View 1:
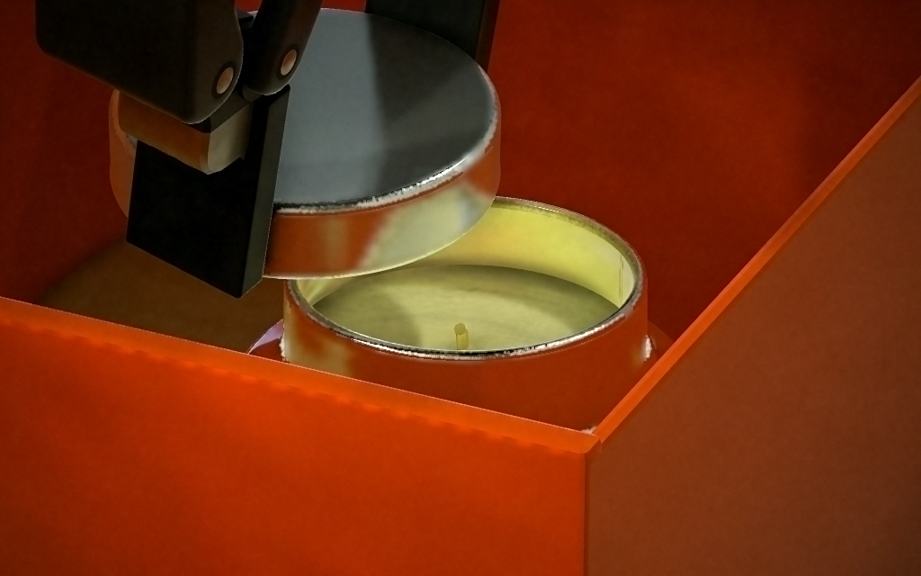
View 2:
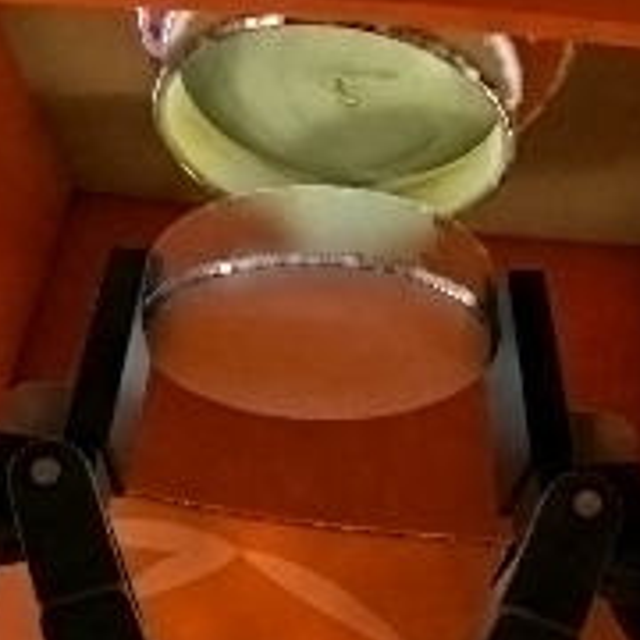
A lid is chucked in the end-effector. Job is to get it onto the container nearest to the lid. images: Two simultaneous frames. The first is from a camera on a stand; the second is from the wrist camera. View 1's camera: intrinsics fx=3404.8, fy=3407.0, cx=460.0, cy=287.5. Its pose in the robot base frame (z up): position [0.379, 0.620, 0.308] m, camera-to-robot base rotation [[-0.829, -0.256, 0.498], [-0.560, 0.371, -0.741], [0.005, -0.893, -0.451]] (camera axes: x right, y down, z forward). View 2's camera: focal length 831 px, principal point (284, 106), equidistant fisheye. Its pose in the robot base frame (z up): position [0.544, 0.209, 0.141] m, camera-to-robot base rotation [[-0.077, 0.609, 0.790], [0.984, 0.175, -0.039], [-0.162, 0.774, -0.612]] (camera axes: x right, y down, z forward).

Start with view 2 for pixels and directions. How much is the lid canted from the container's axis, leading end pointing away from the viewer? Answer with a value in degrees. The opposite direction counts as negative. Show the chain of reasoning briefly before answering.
Leading end at (320, 290)
10 mm back along its center line: (318, 338)
If it were straight, that would be at (312, 340)
The difference has a component of 1.8 px toward the viewer
At about 2.14 px/mm, that's 1.8 / 2.14 = 0.8 mm
Its tail end leans asin(0.8 / 10) = 5° that way, so its leading end points away from the viewer
So: 5

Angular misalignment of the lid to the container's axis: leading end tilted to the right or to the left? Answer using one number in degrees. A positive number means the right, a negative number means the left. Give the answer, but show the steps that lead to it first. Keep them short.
Leading end at (320, 290)
10 mm back along its center line: (318, 338)
If it were straight, that would be at (312, 340)
The difference has a component of 5.9 px to the right
At about 5.69 px/mm, that's 5.9 / 5.69 = 1.0 mm
Its tail end leans asin(1.0 / 10) = 6° that way, so its leading end points to the left
So: -6

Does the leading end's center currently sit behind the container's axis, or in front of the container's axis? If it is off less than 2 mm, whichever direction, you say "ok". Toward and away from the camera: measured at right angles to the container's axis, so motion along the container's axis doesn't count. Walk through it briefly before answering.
View 2: leading end at (320, 290), container at (330, 147)
View 1: leading end at (305, 172), container at (465, 270)
Let g be the gap along the axis, d the offset away from view 2's camera, and s the offset to the right in view 2
s ≈ 2.1 mm
In view 2 it looks 26.0 mm out along the axis: 0.81 g + 0.58 d - 0.01 s = 26.0
In view 1 it looks -26.2 mm across the axis (right is positive): -0.85 d - 0.52 s = -26.2
Solving: g = 11.0 mm, d = 29.5 mm
So: behind
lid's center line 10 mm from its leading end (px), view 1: (305, 119)
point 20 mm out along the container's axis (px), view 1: (466, 157)
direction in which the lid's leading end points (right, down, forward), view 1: [-0.02, 0.83, 0.56]
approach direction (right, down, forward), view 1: [-0.01, 0.89, 0.45]
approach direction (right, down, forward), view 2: [0.16, -0.77, 0.61]
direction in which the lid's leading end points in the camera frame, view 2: [0.05, -0.73, 0.68]
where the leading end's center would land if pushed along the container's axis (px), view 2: (328, 239)
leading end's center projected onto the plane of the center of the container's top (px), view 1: (306, 232)
